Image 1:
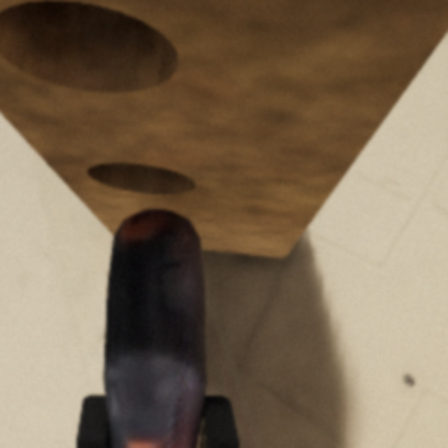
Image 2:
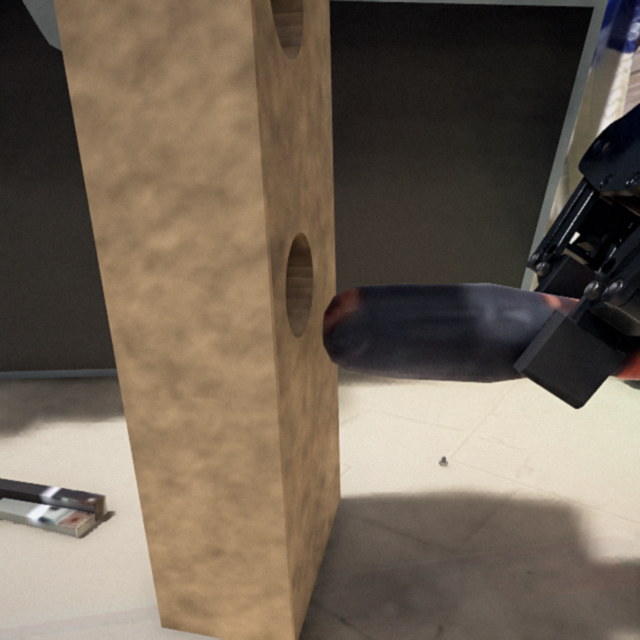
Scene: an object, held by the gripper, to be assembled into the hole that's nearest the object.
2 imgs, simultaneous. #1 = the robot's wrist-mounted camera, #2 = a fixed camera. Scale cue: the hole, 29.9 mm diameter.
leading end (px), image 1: [156, 210]
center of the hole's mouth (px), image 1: [141, 179]
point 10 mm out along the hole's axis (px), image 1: [136, 215]
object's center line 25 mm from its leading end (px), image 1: [156, 297]
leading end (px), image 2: [322, 329]
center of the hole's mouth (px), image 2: [300, 285]
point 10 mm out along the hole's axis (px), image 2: [335, 286]
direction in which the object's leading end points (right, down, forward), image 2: [-0.99, -0.02, 0.10]
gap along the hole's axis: 5.2 mm
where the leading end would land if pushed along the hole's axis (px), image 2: [305, 328]
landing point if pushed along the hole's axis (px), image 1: [158, 193]
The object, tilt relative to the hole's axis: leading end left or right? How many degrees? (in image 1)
7 degrees left
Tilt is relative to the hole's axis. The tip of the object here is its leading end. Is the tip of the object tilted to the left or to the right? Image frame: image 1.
The tip is tilted to the left.
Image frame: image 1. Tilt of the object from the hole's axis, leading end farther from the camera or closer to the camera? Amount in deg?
0 degrees
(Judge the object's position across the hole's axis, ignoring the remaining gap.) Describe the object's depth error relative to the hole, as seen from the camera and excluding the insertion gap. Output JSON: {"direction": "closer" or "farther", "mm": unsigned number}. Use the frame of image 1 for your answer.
{"direction": "farther", "mm": 13.5}
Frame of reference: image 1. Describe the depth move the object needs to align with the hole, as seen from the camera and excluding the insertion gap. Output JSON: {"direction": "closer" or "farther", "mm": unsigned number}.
{"direction": "closer", "mm": 13.5}
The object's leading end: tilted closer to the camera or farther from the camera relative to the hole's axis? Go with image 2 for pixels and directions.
closer
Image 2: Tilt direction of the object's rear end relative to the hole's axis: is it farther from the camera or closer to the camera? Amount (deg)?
7 degrees farther
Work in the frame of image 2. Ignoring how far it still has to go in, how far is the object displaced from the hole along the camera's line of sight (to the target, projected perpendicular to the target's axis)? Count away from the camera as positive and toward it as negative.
+7.6 mm
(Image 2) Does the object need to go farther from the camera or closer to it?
Closer to the camera, by 7.6 mm.
